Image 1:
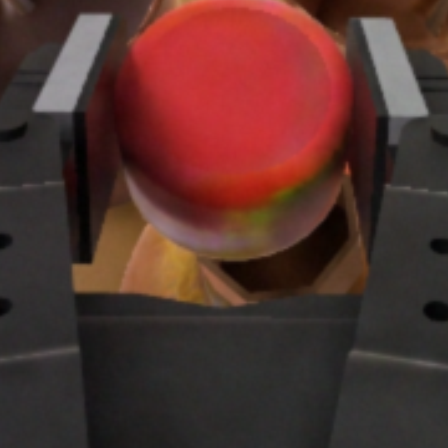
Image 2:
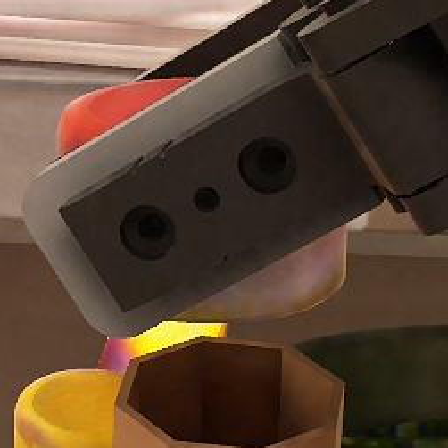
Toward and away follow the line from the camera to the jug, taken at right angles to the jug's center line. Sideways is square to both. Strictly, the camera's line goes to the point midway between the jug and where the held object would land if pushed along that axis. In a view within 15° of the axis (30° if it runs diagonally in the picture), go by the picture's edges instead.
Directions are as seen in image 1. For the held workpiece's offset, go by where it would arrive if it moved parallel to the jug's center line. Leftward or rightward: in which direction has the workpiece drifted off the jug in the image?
Leftward
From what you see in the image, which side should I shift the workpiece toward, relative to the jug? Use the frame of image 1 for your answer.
The right
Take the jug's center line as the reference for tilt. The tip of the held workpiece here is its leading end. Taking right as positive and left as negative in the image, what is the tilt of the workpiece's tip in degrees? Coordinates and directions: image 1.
-10°
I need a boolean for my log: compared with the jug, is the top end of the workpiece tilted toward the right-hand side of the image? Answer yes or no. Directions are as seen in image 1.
yes
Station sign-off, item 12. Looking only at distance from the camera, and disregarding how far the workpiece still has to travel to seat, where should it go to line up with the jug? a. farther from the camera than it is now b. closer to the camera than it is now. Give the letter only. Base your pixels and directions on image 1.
b
